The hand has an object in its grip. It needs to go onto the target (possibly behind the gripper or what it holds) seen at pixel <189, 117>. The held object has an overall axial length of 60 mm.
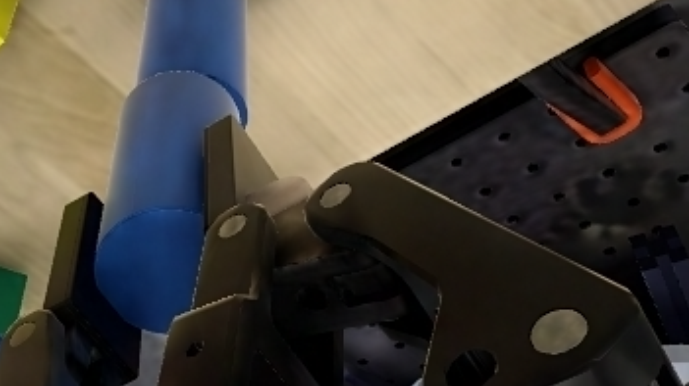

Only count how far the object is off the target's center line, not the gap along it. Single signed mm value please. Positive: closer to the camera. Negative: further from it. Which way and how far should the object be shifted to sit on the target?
-5.2
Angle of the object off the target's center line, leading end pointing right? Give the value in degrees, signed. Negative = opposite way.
-0.7
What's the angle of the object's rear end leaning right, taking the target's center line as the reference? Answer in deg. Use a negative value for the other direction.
0.7
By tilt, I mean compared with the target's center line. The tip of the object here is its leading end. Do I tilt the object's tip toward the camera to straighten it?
Yes.
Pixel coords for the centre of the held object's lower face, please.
[179, 124]
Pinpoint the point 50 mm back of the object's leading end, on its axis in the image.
[173, 244]
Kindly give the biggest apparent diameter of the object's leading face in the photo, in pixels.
121 px
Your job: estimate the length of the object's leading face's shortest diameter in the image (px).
106 px
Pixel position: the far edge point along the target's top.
[186, 159]
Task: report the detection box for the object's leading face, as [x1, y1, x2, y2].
[119, 70, 240, 176]
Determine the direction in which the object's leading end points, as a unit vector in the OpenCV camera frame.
[0.02, -0.42, 0.91]
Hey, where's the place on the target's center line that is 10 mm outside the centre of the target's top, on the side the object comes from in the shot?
[188, 144]
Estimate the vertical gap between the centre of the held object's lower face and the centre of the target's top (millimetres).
8.9 mm
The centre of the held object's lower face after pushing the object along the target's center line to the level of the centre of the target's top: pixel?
[181, 101]
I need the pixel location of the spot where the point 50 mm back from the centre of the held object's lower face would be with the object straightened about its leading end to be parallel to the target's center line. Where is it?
[167, 288]
